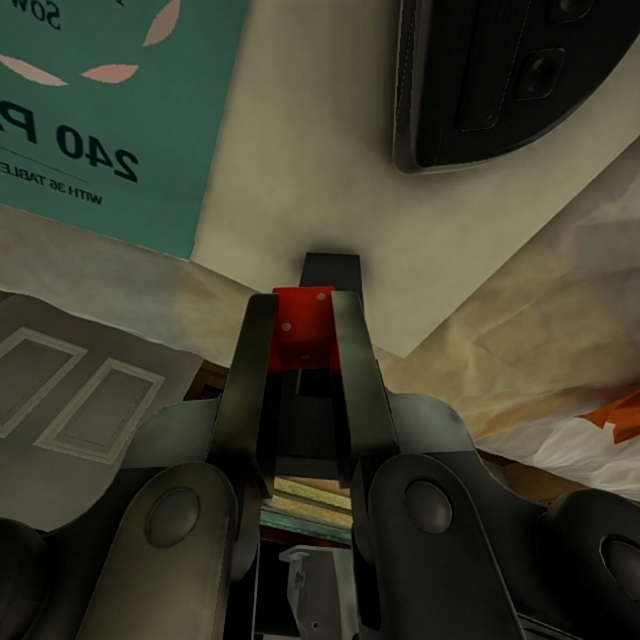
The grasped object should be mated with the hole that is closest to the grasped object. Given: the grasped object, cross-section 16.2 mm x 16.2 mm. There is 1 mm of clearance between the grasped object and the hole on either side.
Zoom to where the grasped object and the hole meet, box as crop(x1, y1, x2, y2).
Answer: crop(180, 250, 400, 470)
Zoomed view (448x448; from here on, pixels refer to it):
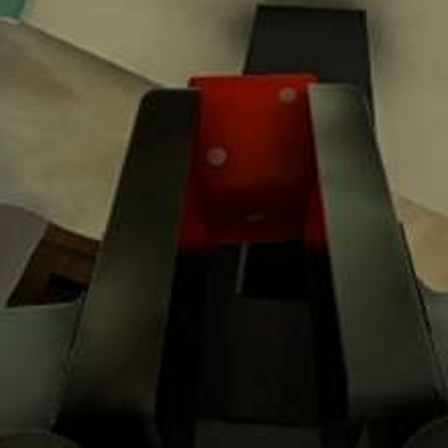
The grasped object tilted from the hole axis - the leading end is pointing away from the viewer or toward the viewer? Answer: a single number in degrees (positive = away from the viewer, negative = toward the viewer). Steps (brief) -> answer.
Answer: Leading end at (255, 191)
10 mm back along its center line: (254, 153)
If it were straight, that would be at (253, 137)
The difference has a component of 13.3 px toward the viewer
At about 5.33 px/mm, that's 13.3 / 5.33 = 2.5 mm
Its tail end leans asin(2.5 / 10) = 14° that way, so its leading end points away from the viewer
Final answer: +14
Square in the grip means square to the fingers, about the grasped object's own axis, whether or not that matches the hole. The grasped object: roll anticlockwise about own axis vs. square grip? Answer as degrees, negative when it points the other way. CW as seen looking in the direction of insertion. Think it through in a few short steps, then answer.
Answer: Across its leading end, its midline runs from (197, 193) to (312, 189)
Square in the fingers, that would run from (197, 192) to (312, 190)
So it's rolled about 1° anticlockwise
Final answer: +1
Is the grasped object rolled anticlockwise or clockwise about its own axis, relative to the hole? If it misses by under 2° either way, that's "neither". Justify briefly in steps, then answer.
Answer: Across its leading end, its midline runs from (197, 193) to (312, 189)
Matched to the hole, that would run from (198, 186) to (312, 196)
So it's rolled about 7° anticlockwise
Final answer: Anticlockwise
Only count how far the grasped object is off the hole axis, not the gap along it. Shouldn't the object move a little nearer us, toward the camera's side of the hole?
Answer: No
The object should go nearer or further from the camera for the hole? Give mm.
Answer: Further, 3.7 mm.
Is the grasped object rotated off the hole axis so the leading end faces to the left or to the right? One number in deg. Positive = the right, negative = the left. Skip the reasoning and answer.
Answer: -1
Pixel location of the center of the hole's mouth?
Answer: (294, 252)
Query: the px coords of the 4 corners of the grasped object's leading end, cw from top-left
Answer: (199, 145), (307, 142), (316, 243), (195, 246)
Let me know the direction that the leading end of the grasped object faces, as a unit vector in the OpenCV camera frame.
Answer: [-0.03, 0.55, 0.83]
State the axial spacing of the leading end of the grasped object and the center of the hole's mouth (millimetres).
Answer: 18.9 mm
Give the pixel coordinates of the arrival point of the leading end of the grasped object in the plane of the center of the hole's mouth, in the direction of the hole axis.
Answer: (257, 270)
